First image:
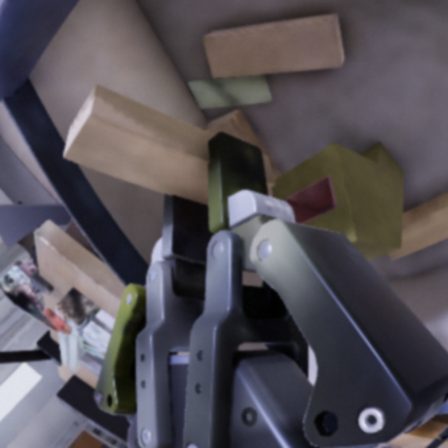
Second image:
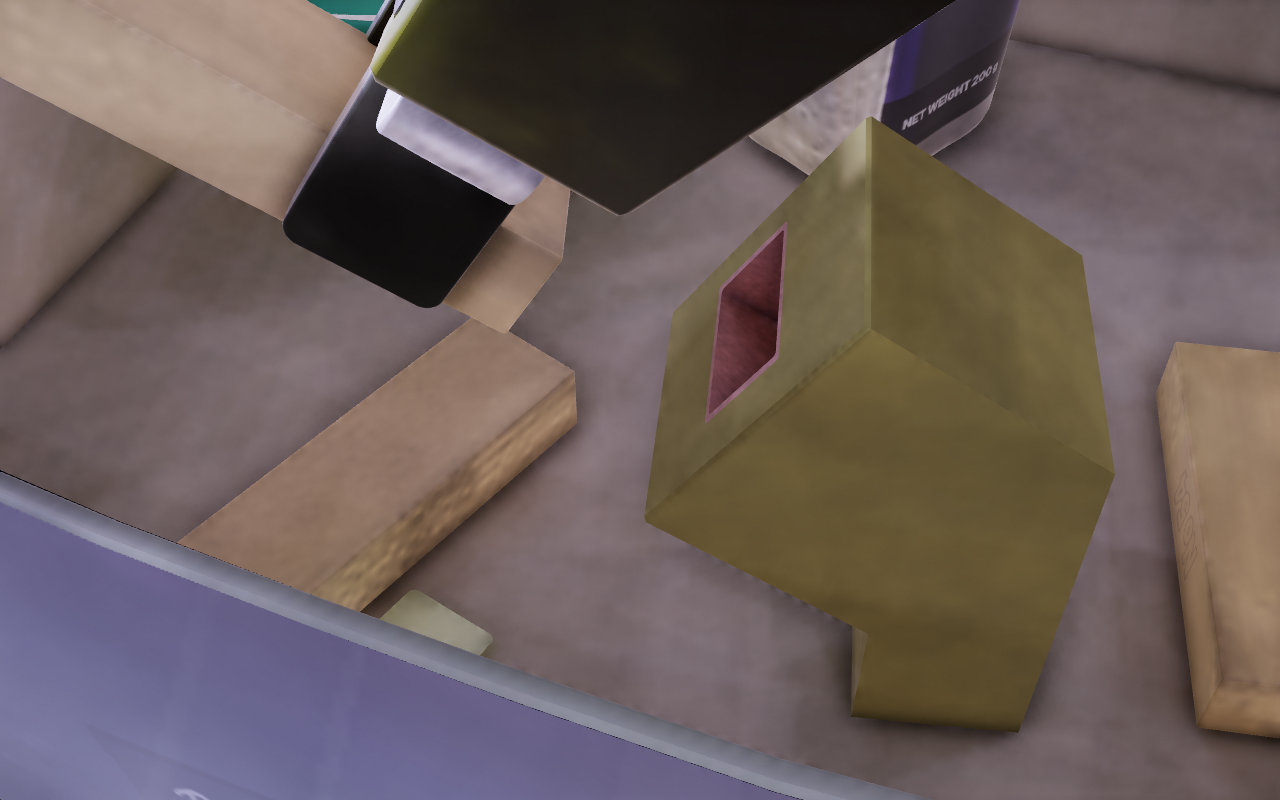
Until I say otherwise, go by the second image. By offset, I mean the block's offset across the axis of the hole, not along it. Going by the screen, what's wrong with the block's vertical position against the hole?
It's low
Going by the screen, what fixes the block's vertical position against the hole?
Bring it higher
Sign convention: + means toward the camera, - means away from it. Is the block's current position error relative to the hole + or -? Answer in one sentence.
The error is +.
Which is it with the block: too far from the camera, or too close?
Too close to the camera, 1.7 mm.
